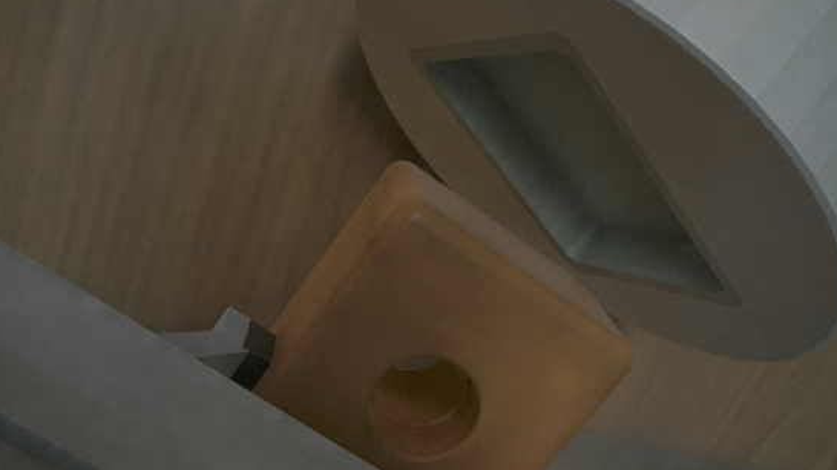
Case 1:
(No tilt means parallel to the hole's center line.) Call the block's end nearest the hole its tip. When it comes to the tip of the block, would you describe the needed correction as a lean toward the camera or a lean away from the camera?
Away
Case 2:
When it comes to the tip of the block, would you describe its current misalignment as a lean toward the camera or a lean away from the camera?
Toward
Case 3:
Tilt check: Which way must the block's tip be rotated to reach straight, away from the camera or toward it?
The tip must be rotated 27° away from the camera.
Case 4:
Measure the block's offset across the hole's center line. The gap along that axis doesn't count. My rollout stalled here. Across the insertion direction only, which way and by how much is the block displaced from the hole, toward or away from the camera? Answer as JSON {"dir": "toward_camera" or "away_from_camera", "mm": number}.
{"dir": "away_from_camera", "mm": 10}
